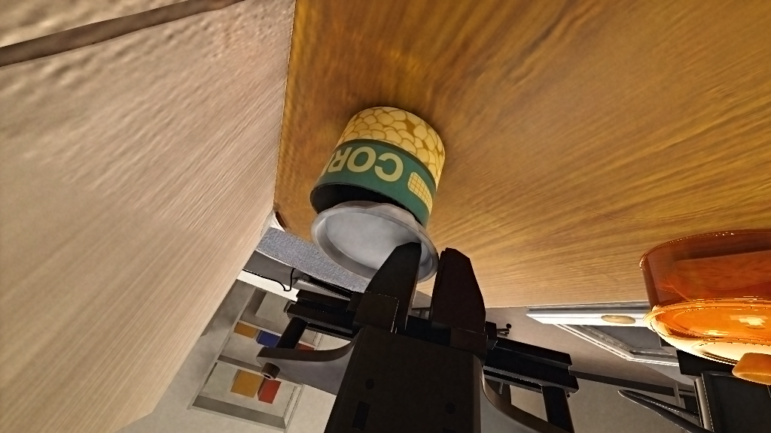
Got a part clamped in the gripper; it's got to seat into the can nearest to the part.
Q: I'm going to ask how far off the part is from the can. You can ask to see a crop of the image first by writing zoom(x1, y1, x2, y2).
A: zoom(240, 50, 490, 300)
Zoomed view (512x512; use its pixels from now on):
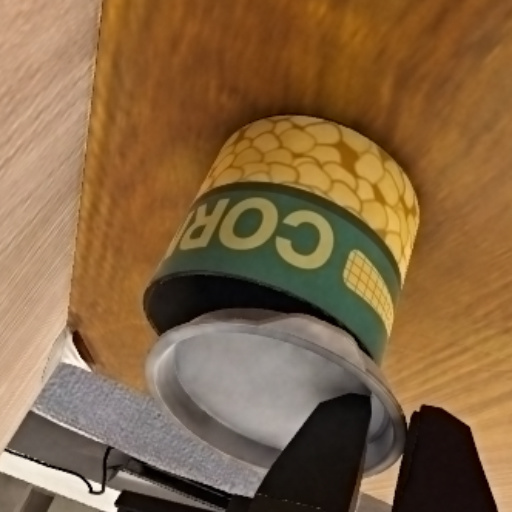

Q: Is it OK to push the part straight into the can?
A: Not yet. Tilt the part's back end 10.7° away from the camera, pivoting on its leading end. Move the part 0.91 cm left. Then slide it straight in.

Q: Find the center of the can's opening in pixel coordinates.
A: [258, 349]

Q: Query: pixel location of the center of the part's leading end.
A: [280, 389]

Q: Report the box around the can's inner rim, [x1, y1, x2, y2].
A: [147, 274, 372, 403]

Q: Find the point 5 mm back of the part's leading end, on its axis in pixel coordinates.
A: [274, 404]

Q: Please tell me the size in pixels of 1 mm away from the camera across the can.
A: 1.6

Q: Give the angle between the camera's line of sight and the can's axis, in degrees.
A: 64.8

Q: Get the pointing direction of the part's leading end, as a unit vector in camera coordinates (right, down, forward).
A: [0.26, -0.74, 0.62]

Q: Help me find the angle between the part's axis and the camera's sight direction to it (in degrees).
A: 57.3

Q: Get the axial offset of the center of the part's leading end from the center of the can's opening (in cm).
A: 0.86

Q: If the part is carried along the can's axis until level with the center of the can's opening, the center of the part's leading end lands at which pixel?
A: [290, 360]

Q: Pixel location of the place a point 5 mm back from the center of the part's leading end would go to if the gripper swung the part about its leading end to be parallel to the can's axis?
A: [274, 406]

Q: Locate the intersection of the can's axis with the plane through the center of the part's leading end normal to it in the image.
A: [247, 377]

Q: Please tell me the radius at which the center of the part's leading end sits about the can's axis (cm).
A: 0.91
